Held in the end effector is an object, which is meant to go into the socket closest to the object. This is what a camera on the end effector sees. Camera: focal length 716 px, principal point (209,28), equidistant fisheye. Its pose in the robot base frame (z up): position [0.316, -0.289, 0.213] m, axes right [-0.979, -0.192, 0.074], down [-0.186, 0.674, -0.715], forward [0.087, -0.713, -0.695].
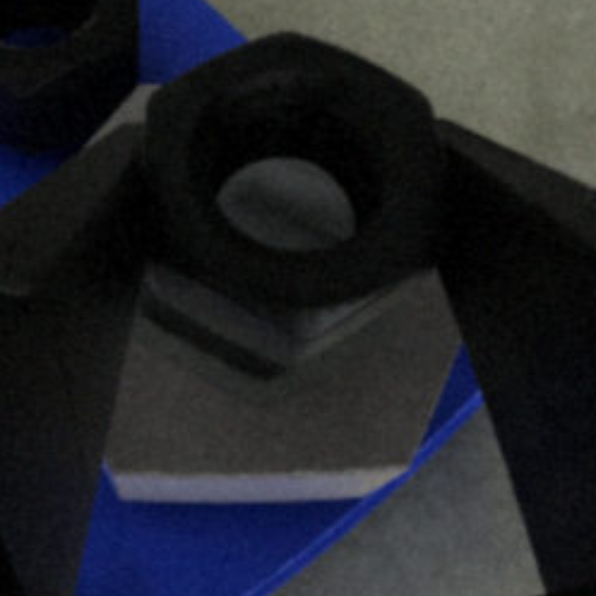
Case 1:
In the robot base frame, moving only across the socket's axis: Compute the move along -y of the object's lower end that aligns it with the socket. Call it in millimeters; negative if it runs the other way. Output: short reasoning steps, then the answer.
Move right ≈ -2.7 mm, along [-0.99, 0.10, 0.00]
Move farther from the camera ≈ 4.4 mm, along [-0.10, -0.99, 0.00]
y: -2.7 × 0.1 + 4.4 × -0.99 = -4.6 mm
Final answer: 4.6

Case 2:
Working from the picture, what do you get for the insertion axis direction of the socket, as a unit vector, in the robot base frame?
[0.00, 0.00, -1.00]

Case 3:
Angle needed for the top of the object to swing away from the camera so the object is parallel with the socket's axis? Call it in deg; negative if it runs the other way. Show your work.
Bottom at (280,230)
20 mm back along its center line: (293,183)
If it were straight, that would be at (301,161)
The difference has a component of 21.3 px closer to the camera
At about 5.64 px/mm, that's 21.3 / 5.64 = 3.8 mm
Its top leans asin(3.8 / 20) = 11° that way, so its bottom points farther from the camera
Final answer: 11

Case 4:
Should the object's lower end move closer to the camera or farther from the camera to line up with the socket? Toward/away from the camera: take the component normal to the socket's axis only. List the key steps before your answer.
Bottom at (280,230), socket at (257,256)
Gap along the axis ≈ 18.9 mm
Pushed straight in, it lands at (264,279)
Its miss has a component of 20.0 px closer to the camera
Scale that way ≈ 4.6 px/mm
Offset = 20.0 / 4.6 = 4.3 mm
Final answer: Farther

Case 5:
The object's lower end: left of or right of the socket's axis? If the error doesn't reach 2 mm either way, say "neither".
Right

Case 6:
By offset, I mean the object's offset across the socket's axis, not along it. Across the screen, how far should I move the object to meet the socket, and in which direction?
2.7 mm to the left

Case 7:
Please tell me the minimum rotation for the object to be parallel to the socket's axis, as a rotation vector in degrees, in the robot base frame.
[11, -2, 0]

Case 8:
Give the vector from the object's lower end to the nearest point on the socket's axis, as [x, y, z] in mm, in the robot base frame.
[2.2, -4.6, 0.0]

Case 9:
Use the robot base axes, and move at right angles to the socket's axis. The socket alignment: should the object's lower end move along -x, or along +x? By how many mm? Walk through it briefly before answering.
Move right ≈ -2.7 mm, along [-0.99, 0.10, 0.00]
Move farther from the camera ≈ 4.4 mm, along [-0.10, -0.99, 0.00]
x: -2.7 × -0.99 + 4.4 × -0.1 = 2.2 mm
Final answer: 2.2 mm +x
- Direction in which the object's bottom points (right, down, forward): [0.00, 0.58, 0.81]
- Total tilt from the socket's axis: 11°
